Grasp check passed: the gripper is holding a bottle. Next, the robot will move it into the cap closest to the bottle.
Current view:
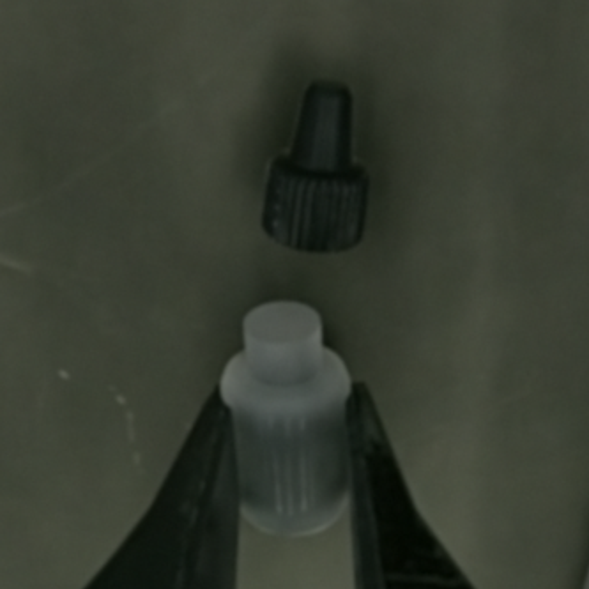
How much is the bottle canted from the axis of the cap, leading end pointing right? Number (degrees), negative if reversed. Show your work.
Leading end at (281, 321)
30 mm back along its center line: (289, 462)
If it were straight, that would be at (266, 462)
The difference has a component of 23.2 px right
At about 5.7 px/mm, that's 23.2 / 5.7 = 4.1 mm
Its tail end leans asin(4.1 / 30) = 8° that way, so its leading end points left
=> -8

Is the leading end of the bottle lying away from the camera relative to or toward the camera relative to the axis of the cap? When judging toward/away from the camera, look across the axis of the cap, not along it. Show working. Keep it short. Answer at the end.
Leading end at (281, 321), cap at (312, 231)
Gap along the axis ≈ 12.5 mm
Pushed straight in, it lands at (289, 250)
Its miss has a component of 21.1 px toward the camera
Scale that way ≈ 3.01 px/mm
Offset = 21.1 / 3.01 = 7.0 mm
=> toward
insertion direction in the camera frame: [0.11, -0.91, -0.39]
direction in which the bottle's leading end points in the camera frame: [-0.03, -0.91, -0.40]
